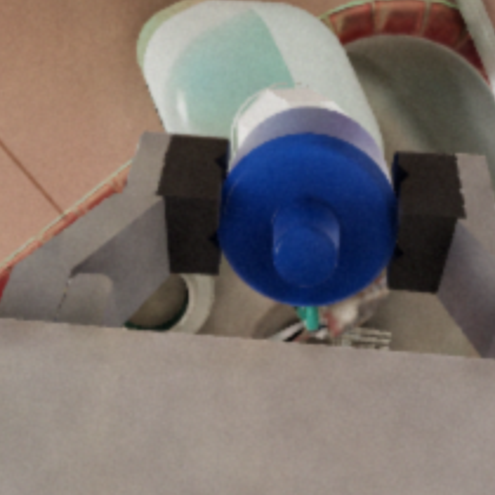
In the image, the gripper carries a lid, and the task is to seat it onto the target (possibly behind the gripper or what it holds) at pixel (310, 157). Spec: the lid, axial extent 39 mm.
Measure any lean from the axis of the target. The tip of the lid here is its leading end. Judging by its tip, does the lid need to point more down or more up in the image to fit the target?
down

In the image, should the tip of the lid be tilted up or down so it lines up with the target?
down

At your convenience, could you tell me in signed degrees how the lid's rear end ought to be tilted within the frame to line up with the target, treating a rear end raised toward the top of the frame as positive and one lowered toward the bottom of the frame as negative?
+3°

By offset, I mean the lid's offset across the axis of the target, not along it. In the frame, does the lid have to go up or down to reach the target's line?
It has to go up in the frame.

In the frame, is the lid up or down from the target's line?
It's down from the line in the frame.

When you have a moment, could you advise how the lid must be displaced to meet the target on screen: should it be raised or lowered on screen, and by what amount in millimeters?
Raised, 3.1 mm

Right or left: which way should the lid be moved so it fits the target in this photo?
right

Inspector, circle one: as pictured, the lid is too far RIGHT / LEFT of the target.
Left

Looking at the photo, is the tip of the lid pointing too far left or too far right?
It's pointing too far right.

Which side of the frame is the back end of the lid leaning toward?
Left

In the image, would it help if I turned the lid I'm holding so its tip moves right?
No
